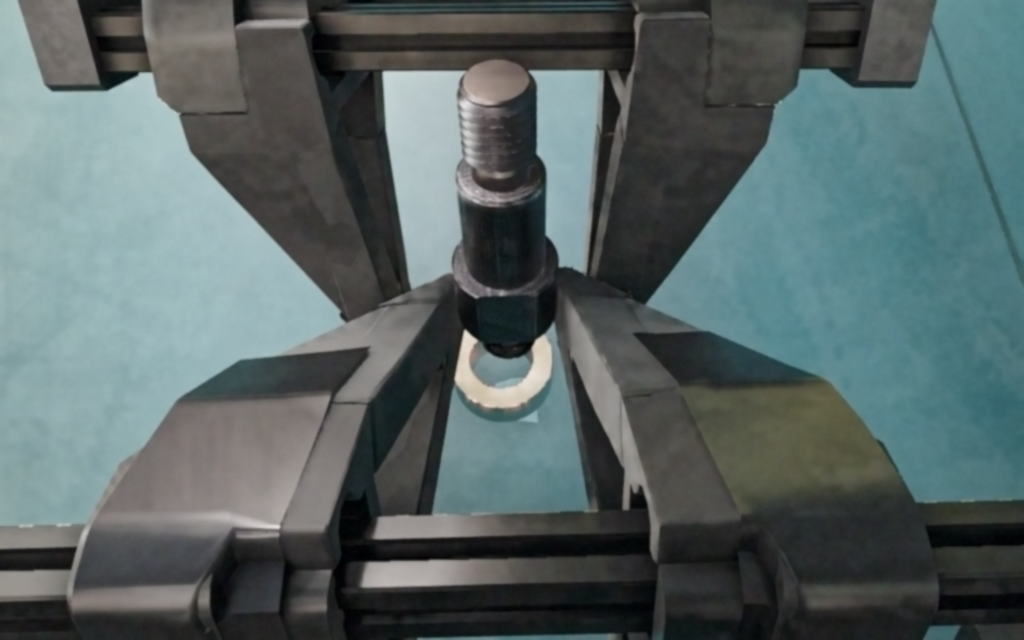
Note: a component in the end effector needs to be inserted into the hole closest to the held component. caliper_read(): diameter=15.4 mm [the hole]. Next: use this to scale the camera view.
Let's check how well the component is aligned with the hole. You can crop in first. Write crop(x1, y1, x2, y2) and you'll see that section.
crop(400, 220, 700, 520)
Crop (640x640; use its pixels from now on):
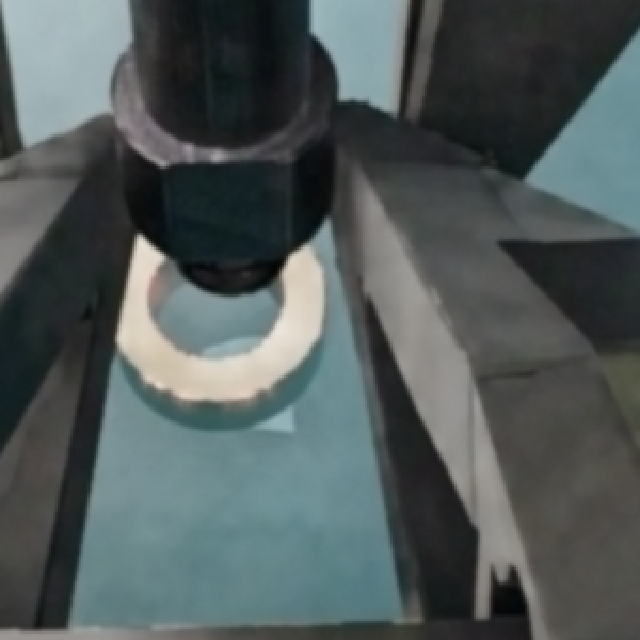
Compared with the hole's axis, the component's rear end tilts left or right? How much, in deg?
Right, 1 degree
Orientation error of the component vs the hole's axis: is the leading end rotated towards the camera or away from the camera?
Towards
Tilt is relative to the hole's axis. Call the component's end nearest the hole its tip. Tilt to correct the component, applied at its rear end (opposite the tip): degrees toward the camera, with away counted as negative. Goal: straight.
8°
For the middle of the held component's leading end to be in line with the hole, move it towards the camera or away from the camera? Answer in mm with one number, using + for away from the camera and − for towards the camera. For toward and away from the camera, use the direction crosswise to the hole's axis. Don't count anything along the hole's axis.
5.5
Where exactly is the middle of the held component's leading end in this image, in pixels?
x=230, y=254
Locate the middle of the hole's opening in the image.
x=216, y=297
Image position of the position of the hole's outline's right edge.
x=284, y=290
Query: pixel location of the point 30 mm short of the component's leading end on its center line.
x=220, y=57
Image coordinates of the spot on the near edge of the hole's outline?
x=222, y=359
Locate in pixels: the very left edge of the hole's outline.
x=148, y=303
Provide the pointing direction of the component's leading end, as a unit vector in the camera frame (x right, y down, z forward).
[0.02, 0.58, 0.81]
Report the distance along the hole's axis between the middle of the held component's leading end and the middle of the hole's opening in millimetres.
21.7 mm
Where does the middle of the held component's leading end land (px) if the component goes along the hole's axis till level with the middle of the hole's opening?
x=237, y=339
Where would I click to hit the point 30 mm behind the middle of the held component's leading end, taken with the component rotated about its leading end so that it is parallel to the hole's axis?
x=216, y=99
